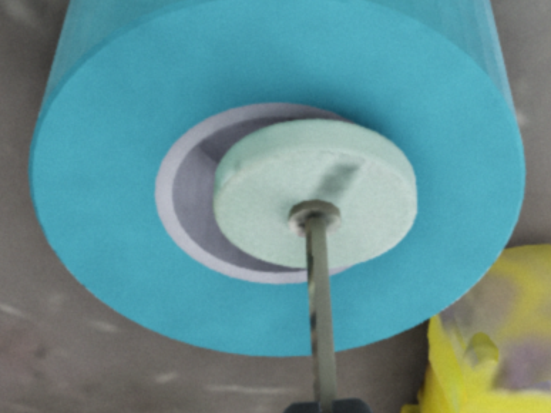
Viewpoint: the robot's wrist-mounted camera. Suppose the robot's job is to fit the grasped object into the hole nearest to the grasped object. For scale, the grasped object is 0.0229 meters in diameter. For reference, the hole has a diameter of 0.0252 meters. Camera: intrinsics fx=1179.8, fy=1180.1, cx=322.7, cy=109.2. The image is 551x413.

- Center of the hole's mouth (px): [278, 199]
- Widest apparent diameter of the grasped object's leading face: 200 px
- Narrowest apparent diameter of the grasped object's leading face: 121 px
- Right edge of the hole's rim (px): [384, 199]
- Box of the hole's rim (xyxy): [171, 116, 383, 272]
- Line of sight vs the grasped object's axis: 53°
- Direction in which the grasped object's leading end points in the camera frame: [0.00, -0.76, 0.65]
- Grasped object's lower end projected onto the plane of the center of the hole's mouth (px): [314, 164]
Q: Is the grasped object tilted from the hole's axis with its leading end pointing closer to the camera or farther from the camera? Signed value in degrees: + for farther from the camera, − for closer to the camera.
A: -11
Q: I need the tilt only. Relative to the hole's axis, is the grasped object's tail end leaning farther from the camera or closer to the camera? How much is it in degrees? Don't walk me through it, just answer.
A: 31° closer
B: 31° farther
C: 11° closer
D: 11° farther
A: D
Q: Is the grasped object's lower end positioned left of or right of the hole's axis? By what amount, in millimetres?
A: 4 mm right
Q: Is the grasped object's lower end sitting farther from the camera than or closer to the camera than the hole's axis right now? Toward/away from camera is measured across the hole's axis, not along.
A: Closer
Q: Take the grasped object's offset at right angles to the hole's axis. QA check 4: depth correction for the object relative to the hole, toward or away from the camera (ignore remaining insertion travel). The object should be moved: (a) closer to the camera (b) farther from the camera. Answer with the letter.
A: b
